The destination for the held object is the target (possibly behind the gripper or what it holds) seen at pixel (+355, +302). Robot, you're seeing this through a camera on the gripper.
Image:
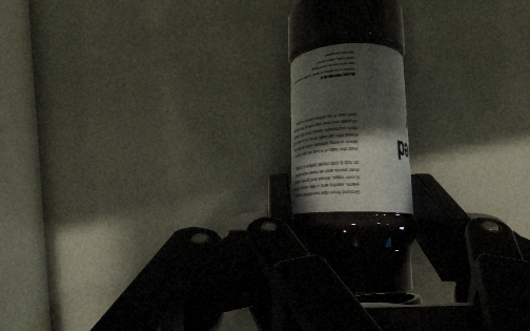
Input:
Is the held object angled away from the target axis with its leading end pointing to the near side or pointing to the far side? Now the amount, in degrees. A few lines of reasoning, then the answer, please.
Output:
If it were straight, the held object would be seen about 85° from end-on
It's seen about 85° from end-on
Its rear end leans 85 - 85 = 0°
Answer: 0°

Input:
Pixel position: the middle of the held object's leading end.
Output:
[353, 286]

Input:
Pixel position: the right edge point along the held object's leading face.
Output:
[412, 287]

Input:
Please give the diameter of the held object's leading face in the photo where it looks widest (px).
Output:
115 px

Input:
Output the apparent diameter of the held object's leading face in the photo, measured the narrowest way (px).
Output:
10 px

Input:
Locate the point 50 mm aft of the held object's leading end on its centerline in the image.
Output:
[348, 146]

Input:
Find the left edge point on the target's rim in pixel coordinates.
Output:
[298, 310]

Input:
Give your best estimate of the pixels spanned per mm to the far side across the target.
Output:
0.4

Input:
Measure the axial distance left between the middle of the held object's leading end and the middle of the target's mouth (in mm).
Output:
5.7 mm

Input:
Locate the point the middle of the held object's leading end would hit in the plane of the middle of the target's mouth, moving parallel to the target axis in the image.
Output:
[356, 303]

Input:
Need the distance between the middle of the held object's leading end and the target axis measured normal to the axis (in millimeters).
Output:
2.2 mm
